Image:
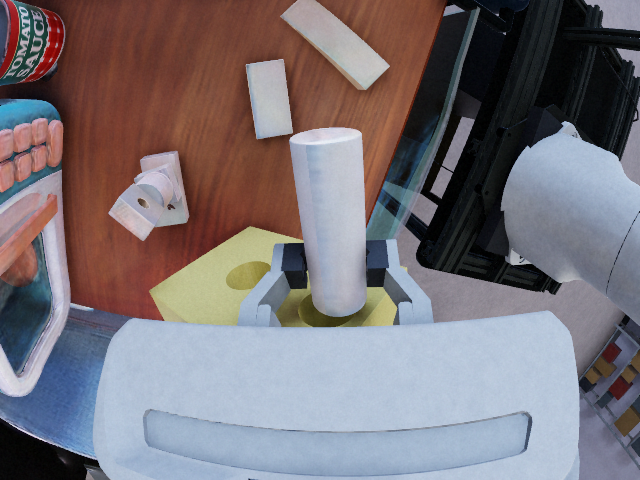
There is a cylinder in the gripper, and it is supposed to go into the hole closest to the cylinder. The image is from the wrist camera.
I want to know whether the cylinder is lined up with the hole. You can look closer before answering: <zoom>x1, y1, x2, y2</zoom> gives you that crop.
<zoom>220, 70, 500, 350</zoom>
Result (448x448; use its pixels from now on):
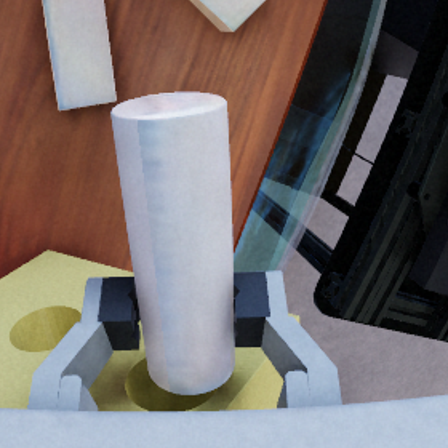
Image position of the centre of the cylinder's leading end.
[191, 364]
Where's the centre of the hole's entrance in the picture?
[172, 379]
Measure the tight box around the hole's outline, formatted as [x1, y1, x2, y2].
[125, 349, 220, 413]
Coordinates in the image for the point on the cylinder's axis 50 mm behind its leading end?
[180, 235]
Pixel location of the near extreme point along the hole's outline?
[176, 412]
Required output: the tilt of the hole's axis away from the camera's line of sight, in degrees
48 degrees
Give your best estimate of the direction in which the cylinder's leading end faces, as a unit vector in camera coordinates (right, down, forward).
[0.10, 0.85, 0.52]
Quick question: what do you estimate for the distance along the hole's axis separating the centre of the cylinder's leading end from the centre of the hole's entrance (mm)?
6 mm
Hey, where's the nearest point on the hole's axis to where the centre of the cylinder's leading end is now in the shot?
[170, 365]
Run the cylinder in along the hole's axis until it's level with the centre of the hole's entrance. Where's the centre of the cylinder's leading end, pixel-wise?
[192, 378]
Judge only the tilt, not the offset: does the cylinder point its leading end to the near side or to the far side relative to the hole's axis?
far side
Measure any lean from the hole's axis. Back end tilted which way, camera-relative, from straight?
Toward the camera.
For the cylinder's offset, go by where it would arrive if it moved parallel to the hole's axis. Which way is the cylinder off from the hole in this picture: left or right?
right
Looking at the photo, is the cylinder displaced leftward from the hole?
No
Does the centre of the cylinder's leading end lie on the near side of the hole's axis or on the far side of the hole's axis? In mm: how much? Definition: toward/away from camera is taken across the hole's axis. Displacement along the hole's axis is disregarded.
near side, 1 mm
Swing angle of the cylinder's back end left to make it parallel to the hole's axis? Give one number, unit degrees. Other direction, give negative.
2
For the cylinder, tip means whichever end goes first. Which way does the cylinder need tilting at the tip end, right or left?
Right
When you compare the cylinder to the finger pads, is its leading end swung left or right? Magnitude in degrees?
right, 1 degree
